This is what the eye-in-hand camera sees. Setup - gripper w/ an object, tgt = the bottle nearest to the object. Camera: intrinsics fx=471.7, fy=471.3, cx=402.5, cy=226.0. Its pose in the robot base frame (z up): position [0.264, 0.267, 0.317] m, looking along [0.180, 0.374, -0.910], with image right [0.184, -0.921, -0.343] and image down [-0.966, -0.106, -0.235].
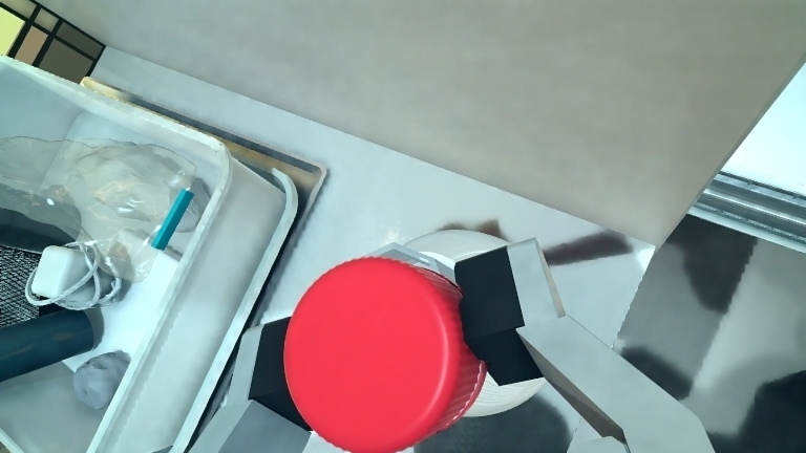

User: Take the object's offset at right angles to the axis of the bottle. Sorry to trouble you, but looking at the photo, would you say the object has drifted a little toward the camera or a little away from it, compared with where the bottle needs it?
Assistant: toward

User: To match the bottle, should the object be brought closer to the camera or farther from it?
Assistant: Farther

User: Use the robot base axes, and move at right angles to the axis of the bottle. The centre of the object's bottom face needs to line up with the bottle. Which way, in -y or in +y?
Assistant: +y

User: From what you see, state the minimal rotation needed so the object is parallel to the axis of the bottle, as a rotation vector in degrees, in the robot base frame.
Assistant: [0, 1, 0]

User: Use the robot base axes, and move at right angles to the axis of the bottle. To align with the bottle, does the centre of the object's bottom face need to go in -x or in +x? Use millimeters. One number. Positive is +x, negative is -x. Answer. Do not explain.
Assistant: 8.2

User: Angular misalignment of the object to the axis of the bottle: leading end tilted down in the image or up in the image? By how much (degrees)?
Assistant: 1° up

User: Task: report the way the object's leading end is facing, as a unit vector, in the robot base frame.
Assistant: [0.02, 0.00, -1.00]

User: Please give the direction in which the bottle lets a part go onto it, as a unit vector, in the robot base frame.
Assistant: [0.00, 0.00, -1.00]
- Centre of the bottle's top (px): (391, 302)
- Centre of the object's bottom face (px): (408, 348)
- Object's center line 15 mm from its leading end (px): (378, 350)
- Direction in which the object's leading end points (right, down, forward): [0.34, 0.21, 0.91]
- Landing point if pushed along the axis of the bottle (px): (415, 348)
